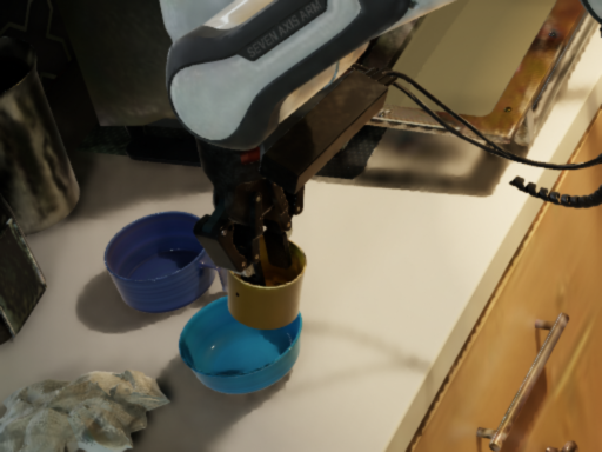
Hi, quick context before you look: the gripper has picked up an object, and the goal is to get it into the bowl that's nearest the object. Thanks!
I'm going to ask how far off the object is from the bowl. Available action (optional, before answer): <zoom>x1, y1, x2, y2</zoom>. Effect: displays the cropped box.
<zoom>130, 112, 470, 452</zoom>
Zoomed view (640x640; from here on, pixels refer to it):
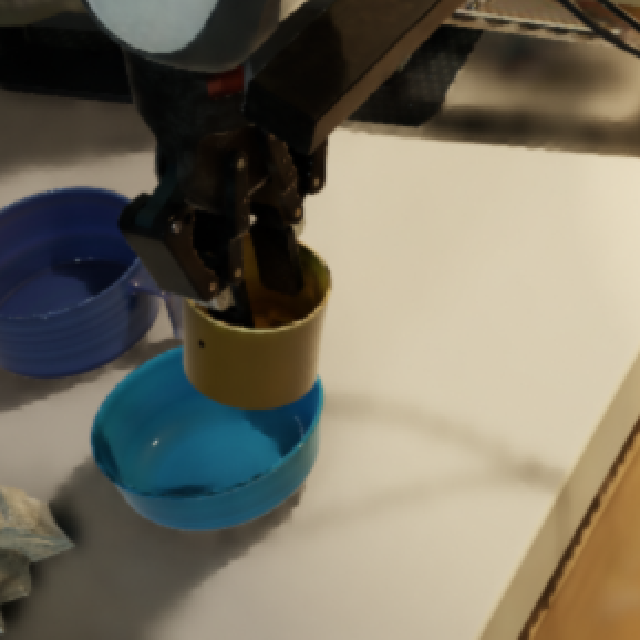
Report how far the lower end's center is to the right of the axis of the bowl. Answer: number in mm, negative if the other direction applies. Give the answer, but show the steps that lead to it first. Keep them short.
Lower end at (251, 364), bowl at (206, 414)
Gap along the axis ≈ 41.2 mm
Pushed straight in, it lands at (270, 427)
Its miss has a component of 57.5 px right
Scale that way ≈ 2.05 px/mm
Offset = 57.5 / 2.05 = 28.0 mm
Answer: +28.0
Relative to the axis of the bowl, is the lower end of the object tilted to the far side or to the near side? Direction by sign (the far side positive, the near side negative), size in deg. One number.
+7
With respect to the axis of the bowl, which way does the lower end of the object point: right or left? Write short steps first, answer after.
Lower end at (251, 364)
50 mm back along its center line: (254, 287)
If it were straight, that would be at (226, 285)
The difference has a component of 25.8 px right
At about 2.12 px/mm, that's 25.8 / 2.12 = 12.2 mm
Its top leans asin(12.2 / 50) = 14° that way, so its lower end points left
Answer: Left
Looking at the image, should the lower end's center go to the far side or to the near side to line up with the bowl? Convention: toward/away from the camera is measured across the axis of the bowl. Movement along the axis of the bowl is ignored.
Far side
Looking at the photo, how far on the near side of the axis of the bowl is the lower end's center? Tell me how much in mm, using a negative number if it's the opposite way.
+24.3
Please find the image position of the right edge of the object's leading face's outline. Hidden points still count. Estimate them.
(317, 355)
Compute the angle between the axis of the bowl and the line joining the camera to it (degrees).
51
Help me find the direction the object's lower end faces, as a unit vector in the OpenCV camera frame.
[-0.04, 0.75, 0.66]
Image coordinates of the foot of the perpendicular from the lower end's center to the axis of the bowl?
(185, 352)
